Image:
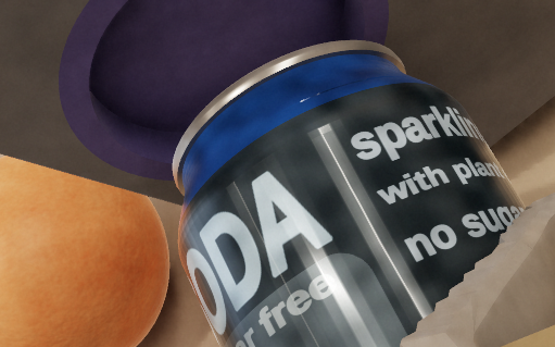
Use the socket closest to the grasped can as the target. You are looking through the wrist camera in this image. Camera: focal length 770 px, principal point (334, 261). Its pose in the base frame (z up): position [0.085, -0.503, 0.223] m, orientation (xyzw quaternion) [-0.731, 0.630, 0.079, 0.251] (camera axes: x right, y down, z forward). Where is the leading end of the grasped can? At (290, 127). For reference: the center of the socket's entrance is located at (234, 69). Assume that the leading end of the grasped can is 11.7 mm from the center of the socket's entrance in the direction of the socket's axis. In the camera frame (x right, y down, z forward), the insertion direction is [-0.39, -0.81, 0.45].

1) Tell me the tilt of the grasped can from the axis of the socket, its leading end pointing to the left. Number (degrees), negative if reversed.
2
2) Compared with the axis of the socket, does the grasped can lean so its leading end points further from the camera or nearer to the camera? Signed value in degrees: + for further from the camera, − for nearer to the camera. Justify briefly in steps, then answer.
If it were straight, the grasped can would be seen about 53° from end-on
It's seen about 63° from end-on
Its tail end leans 63 - 53 = 10° further from the camera, so its leading end points nearer to the camera
=> -10
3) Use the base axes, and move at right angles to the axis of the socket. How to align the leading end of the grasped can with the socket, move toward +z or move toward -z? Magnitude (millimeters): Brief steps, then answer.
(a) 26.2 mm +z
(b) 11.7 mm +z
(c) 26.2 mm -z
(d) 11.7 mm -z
Move to the right ≈ -5.2 mm, along [0.59, -0.76, -0.26]
Move further from the camera ≈ -10.8 mm, along [-0.16, 0.21, -0.96]
z: -5.2 × -0.26 + -10.8 × -0.96 = 11.7 mm
=> b
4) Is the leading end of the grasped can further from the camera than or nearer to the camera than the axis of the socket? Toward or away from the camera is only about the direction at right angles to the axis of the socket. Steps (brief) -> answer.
Leading end at (290, 127), socket at (234, 69)
Gap along the axis ≈ 11.7 mm
Pushed straight in, it lands at (271, 88)
Its miss has a component of 33.7 px further from the camera
Scale that way ≈ 3.13 px/mm
Offset = 33.7 / 3.13 = 10.8 mm
=> further
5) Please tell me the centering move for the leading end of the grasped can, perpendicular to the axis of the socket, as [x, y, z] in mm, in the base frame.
[-1.4, 1.8, 11.8]
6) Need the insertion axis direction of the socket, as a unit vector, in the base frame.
[0.79, 0.62, 0.00]
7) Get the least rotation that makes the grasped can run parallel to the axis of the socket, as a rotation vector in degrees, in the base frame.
[-6, 7, 1]
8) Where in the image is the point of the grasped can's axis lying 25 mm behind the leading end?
(342, 223)
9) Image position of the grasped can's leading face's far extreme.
(310, 174)
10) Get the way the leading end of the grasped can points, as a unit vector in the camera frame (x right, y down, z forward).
[-0.44, -0.85, 0.30]
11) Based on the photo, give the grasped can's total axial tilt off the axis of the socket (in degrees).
9
